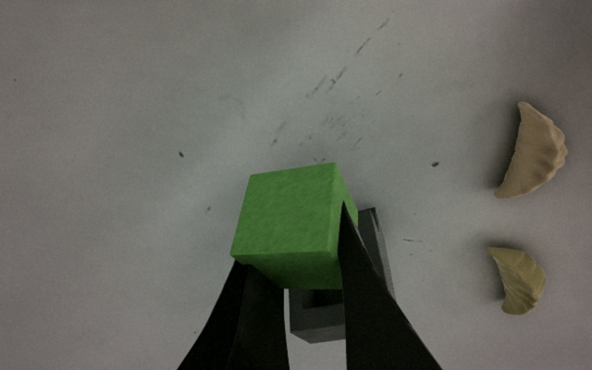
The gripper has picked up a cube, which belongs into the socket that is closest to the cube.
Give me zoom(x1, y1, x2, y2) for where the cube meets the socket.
zoom(250, 180, 440, 370)
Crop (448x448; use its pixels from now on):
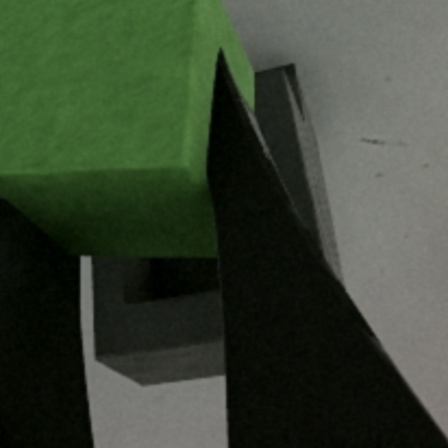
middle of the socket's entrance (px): (195, 211)
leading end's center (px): (157, 163)
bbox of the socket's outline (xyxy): [115, 124, 290, 305]
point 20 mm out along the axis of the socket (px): (166, 175)
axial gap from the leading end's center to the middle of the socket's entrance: 36.2 mm
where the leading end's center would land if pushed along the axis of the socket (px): (212, 232)
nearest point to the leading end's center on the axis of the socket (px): (138, 140)
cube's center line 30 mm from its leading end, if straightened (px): (91, 79)
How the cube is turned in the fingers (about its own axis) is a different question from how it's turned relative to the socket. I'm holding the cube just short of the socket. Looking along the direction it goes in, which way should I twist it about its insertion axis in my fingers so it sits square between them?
Counterclockwise
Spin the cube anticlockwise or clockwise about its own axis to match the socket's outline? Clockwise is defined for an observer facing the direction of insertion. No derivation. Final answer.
anticlockwise
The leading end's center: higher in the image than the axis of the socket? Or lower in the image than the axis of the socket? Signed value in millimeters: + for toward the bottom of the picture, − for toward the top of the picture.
5.0
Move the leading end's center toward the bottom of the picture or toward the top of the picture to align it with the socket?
up
